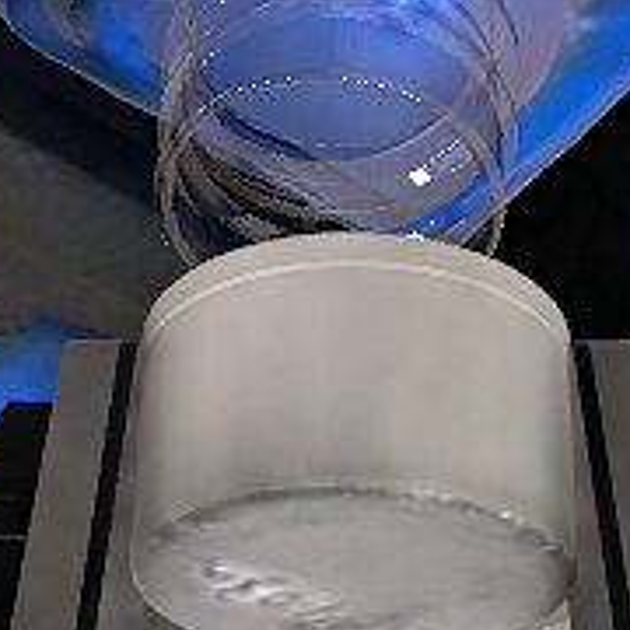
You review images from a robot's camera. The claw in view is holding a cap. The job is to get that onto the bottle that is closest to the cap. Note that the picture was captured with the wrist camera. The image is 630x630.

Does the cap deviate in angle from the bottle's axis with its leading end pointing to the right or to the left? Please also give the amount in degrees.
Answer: 1 degree left

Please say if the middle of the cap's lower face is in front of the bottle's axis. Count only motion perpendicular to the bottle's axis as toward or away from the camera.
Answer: no

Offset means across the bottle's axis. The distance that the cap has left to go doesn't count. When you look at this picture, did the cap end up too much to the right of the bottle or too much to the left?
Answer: right

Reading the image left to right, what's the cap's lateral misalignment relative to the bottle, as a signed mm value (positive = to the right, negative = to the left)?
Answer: +3 mm

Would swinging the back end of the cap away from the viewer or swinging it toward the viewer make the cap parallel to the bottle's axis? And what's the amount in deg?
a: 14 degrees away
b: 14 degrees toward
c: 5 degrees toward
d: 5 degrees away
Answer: b

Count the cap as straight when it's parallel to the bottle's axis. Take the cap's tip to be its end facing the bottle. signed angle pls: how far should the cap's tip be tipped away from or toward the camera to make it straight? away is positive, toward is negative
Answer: +14°
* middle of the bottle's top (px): [328, 213]
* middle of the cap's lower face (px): [355, 351]
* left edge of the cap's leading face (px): [142, 345]
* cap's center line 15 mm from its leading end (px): [353, 496]
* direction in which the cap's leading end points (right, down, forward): [0.02, -0.78, 0.63]
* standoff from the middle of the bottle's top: 9 mm
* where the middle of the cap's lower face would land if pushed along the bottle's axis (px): [357, 287]
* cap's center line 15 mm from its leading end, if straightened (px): [352, 473]
